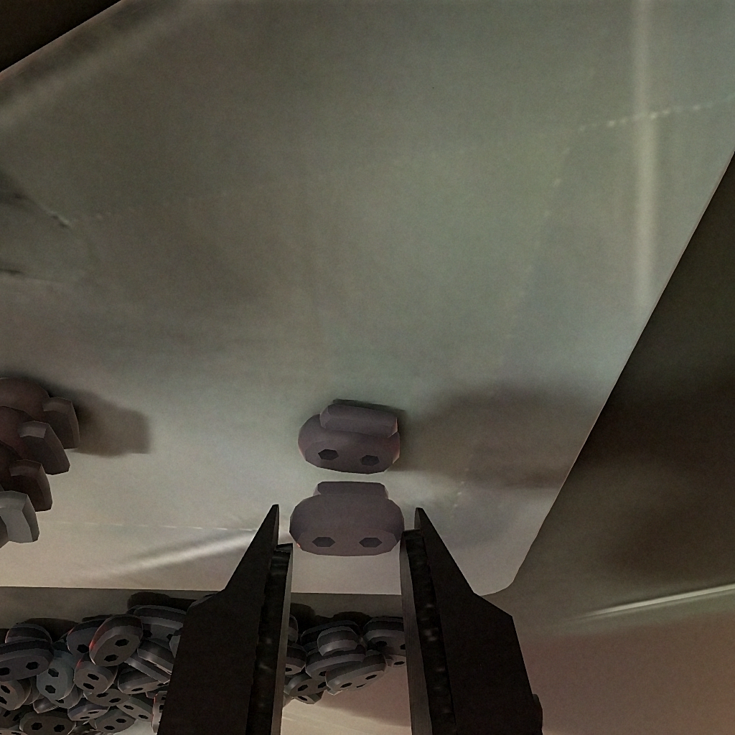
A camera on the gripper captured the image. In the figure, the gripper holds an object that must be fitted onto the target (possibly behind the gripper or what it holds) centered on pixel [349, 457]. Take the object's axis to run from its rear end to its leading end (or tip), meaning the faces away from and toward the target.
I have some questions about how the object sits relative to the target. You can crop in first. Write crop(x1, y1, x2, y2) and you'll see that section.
crop(270, 380, 430, 540)
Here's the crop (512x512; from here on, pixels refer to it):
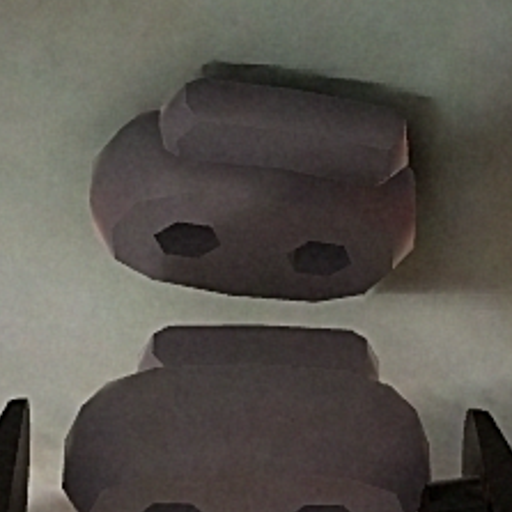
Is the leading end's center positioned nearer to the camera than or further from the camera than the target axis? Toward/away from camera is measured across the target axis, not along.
Nearer
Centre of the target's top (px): (253, 248)
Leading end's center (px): (247, 413)
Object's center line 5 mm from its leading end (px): (247, 486)
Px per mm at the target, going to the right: 15.0
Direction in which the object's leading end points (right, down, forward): [-0.01, -0.76, 0.65]
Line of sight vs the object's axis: 60°
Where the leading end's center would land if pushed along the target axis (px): (250, 232)
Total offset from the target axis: 2.0 mm
